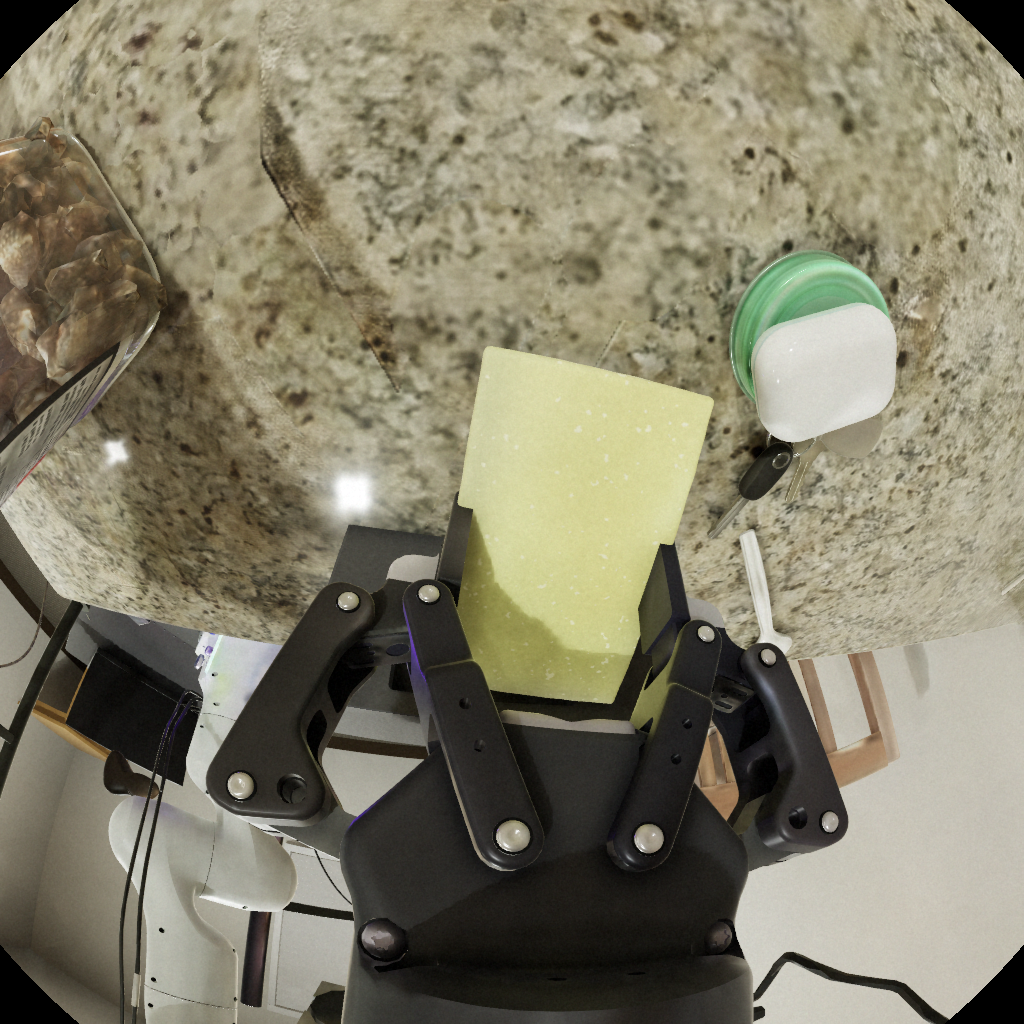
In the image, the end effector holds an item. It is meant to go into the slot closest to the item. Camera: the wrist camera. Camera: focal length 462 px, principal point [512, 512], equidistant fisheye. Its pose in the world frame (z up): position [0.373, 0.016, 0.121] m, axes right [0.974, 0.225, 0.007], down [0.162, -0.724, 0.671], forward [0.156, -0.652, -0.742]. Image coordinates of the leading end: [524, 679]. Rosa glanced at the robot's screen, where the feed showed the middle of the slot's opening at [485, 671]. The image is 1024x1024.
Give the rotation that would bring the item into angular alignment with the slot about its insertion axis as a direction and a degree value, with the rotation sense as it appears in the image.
anticlockwise 4 deg

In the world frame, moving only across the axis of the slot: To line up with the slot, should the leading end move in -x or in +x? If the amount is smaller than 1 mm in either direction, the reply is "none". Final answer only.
-x

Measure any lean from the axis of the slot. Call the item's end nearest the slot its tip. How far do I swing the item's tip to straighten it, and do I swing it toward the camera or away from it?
22°, away from the camera

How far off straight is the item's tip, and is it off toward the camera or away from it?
22°, toward the camera

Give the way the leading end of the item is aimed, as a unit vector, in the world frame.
[0.02, -0.93, 0.38]

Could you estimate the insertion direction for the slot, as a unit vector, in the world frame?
[0.05, -1.00, 0.00]
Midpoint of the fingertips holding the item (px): [560, 522]
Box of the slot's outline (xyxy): [387, 634, 577, 706]
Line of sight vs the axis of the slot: 29°
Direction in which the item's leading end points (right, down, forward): [-0.19, 0.93, 0.33]
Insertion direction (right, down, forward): [-0.17, 0.73, 0.66]
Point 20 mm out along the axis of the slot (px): [492, 646]
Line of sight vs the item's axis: 51°
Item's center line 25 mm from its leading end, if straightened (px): [538, 646]
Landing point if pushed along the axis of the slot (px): [522, 684]
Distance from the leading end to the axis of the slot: 15.1 mm
